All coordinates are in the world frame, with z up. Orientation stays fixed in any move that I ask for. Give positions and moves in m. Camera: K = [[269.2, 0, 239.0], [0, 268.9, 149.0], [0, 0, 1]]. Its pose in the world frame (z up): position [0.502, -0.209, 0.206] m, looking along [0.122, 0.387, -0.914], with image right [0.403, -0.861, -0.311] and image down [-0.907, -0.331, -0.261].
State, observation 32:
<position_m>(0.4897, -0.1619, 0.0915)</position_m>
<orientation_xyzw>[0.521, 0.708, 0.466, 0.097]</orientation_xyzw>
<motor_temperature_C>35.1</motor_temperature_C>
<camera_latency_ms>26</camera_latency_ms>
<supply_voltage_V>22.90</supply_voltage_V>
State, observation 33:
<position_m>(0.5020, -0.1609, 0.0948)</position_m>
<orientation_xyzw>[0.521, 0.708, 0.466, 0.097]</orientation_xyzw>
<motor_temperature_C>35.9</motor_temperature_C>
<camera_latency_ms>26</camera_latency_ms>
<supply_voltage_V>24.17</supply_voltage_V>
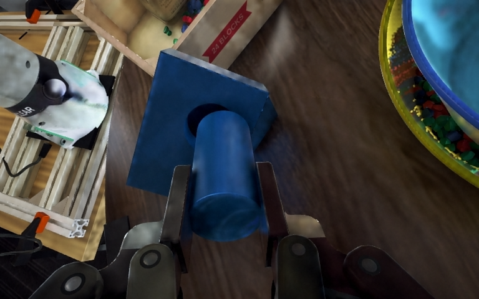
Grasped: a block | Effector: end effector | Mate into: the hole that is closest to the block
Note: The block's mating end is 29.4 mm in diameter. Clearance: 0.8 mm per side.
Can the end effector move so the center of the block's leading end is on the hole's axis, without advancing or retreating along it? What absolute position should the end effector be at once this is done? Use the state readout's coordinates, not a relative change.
(0.4995, -0.1550, 0.0976)
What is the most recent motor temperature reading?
35.9 C
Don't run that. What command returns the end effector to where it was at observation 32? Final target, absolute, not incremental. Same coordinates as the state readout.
(0.4897, -0.1619, 0.0915)
